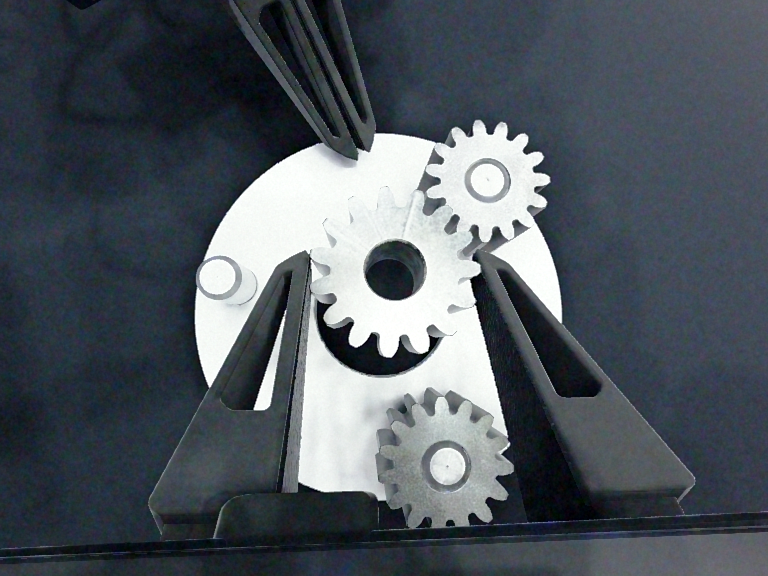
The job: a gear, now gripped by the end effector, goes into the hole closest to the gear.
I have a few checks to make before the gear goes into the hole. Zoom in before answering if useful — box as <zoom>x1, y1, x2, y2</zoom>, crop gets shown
<zoom>220, 120, 530, 430</zoom>
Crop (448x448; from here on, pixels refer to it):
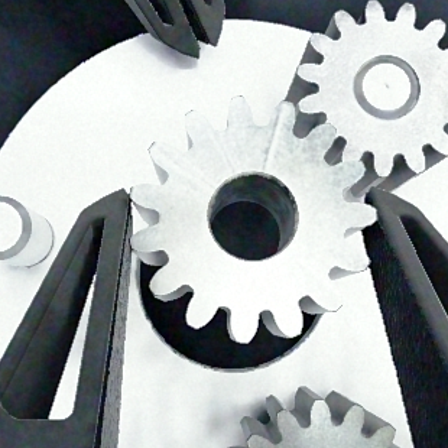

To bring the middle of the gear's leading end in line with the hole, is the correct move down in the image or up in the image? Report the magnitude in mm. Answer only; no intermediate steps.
6 mm down

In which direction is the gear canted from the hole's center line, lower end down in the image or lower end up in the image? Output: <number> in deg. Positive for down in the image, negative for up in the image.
0.6

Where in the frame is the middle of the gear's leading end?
(244, 236)

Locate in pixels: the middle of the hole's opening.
(234, 273)

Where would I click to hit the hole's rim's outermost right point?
(331, 273)

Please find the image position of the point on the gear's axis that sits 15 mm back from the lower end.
(248, 225)

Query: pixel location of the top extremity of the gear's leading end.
(244, 137)

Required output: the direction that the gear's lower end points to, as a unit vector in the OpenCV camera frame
[-0.05, 0.12, 0.99]

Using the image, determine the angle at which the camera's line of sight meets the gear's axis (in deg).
8.1

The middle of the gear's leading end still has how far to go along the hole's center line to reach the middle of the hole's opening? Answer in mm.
Unclear from nearly end-on: probably 27 to 44 mm. A look from the side would settle it.

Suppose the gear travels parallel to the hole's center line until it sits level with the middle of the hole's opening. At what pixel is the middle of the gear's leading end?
(236, 251)

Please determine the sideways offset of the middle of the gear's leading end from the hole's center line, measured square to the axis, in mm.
6
